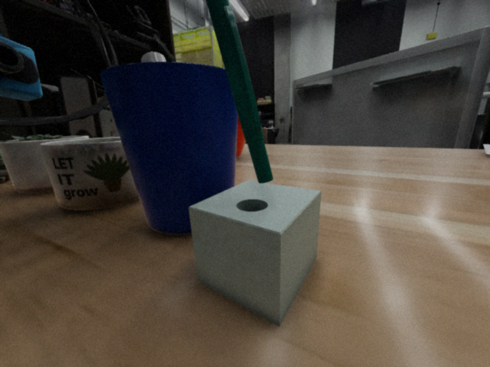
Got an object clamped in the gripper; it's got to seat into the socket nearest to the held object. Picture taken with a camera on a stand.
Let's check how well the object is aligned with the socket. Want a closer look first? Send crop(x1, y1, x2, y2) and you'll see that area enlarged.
crop(200, 120, 330, 250)
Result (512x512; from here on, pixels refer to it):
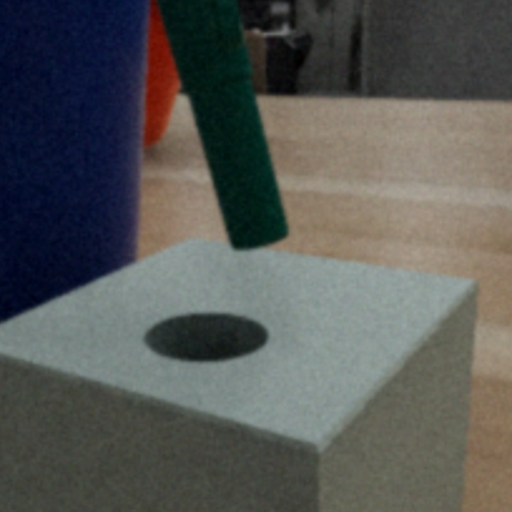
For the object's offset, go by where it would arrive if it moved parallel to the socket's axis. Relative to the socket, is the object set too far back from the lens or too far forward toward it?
Too far back from the lens, 2.3 mm.
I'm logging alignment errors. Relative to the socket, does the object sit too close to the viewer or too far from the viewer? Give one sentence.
It sits too far from the viewer.
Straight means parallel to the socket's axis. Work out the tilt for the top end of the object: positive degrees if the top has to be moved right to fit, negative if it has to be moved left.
+14°
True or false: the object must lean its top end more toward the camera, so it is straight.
True
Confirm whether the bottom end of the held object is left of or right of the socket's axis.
Right
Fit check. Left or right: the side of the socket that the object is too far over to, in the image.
Right
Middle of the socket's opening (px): (206, 335)
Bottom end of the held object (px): (261, 244)
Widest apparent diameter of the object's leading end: 60 px
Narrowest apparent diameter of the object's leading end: 9 px
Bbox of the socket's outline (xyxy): [144, 313, 267, 361]
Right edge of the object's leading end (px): (290, 236)
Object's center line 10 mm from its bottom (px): (235, 146)
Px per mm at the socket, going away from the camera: 3.9
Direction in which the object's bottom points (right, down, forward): [0.26, 0.96, 0.12]
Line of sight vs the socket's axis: 67°
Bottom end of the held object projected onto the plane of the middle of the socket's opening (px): (261, 326)
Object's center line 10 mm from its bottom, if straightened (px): (260, 143)
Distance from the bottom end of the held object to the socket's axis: 6.1 mm
